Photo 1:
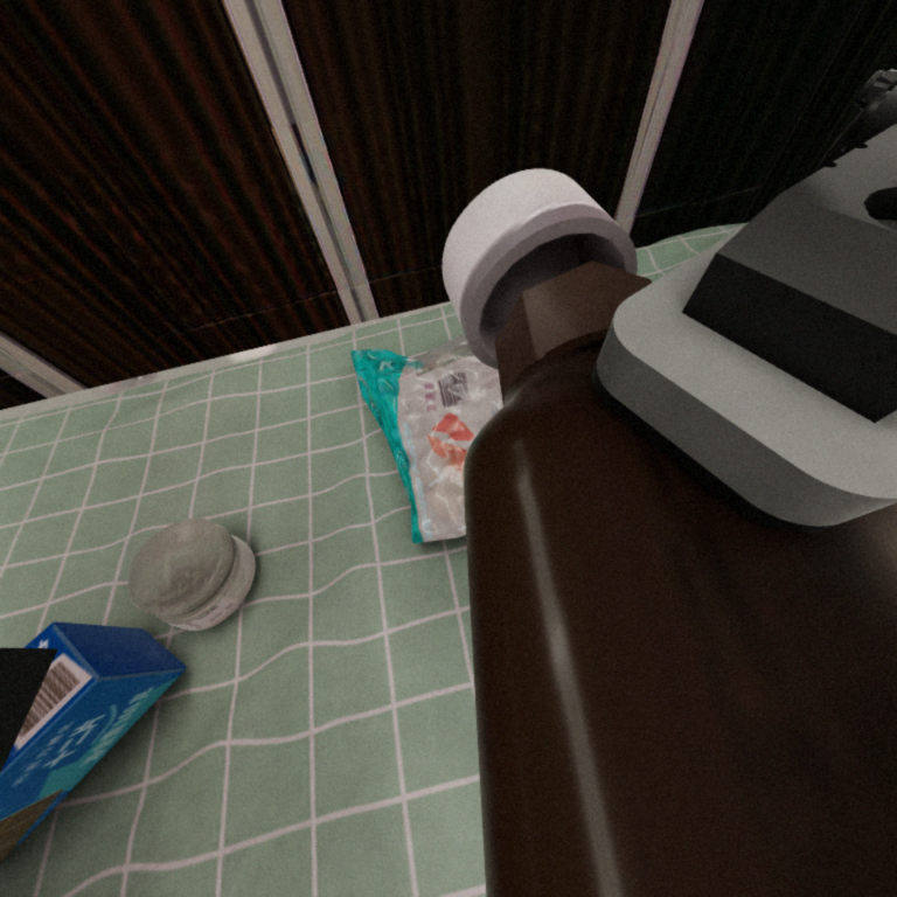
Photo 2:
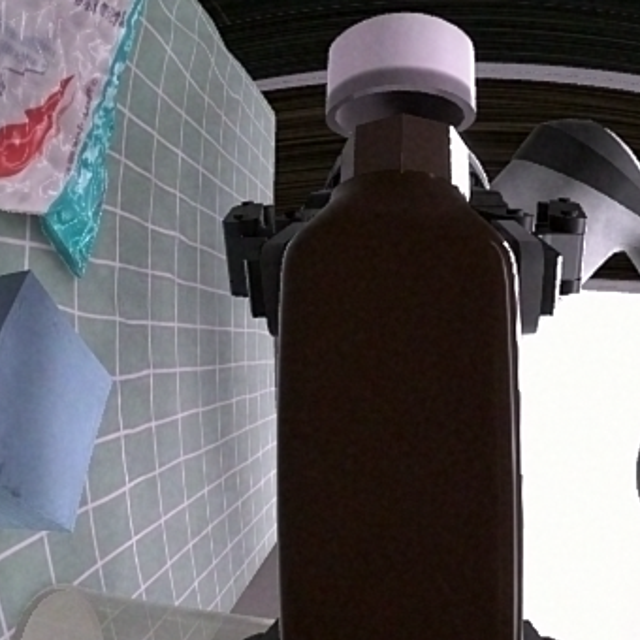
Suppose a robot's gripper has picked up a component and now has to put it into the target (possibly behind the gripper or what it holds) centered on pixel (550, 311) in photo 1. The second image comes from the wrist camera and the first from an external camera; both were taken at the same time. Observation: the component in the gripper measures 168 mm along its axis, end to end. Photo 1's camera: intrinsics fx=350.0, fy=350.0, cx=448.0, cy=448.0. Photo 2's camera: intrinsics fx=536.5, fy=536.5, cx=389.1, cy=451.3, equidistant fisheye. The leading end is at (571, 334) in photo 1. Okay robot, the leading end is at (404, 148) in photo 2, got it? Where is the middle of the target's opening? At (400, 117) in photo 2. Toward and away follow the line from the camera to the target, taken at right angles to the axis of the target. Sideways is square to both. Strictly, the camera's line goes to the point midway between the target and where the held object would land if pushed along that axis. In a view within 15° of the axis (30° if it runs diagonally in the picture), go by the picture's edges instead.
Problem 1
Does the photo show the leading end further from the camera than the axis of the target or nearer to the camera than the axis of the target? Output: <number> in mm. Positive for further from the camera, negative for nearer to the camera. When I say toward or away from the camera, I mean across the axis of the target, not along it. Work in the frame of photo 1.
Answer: -0.4
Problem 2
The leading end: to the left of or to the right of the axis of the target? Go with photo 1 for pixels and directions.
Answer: right
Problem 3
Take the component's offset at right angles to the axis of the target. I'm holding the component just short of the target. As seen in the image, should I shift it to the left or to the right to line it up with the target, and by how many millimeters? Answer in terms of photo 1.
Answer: To the left, 0.9 mm
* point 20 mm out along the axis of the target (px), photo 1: (594, 378)
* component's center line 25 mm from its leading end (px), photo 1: (603, 441)
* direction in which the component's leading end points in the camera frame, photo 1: [-0.03, -0.86, 0.51]
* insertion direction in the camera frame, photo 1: [-0.25, -0.82, 0.51]
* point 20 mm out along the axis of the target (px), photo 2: (401, 190)
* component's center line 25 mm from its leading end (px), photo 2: (404, 237)
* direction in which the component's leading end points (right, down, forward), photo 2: [0.01, -1.00, 0.02]
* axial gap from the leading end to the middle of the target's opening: 8.8 mm
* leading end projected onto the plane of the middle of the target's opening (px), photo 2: (403, 117)
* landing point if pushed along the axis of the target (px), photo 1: (553, 307)
